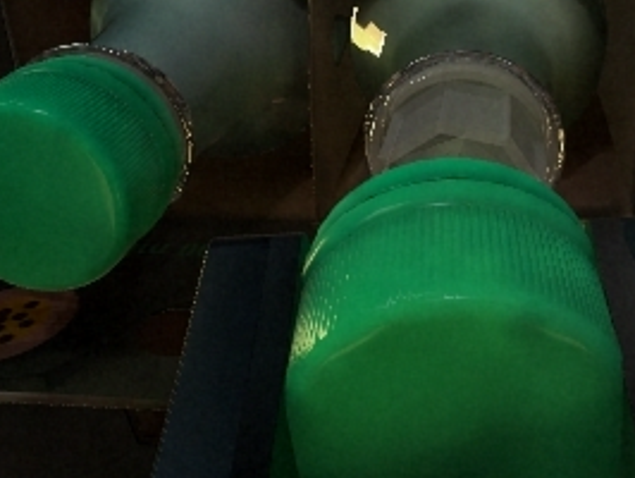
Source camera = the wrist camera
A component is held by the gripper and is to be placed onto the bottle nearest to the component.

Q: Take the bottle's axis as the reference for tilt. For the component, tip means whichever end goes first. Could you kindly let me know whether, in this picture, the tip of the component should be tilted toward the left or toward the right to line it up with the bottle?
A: The tip should be tilted toward the right.
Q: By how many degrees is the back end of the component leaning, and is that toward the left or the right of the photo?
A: 6°, toward the right.
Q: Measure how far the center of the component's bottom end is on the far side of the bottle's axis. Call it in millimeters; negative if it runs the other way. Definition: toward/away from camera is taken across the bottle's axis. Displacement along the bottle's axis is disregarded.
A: -4
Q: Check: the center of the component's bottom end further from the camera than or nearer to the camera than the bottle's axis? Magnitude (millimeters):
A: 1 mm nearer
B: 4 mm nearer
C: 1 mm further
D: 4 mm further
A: B
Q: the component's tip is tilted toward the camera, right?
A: yes
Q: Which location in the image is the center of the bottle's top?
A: [456, 206]
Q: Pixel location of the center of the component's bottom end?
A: [450, 282]
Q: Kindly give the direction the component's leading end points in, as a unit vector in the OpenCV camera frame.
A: [-0.01, -0.49, 0.87]
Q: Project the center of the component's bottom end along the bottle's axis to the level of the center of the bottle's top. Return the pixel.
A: [463, 172]
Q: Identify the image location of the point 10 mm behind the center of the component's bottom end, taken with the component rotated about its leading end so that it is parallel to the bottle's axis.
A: [442, 353]
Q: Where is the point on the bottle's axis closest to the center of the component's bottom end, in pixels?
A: [441, 322]
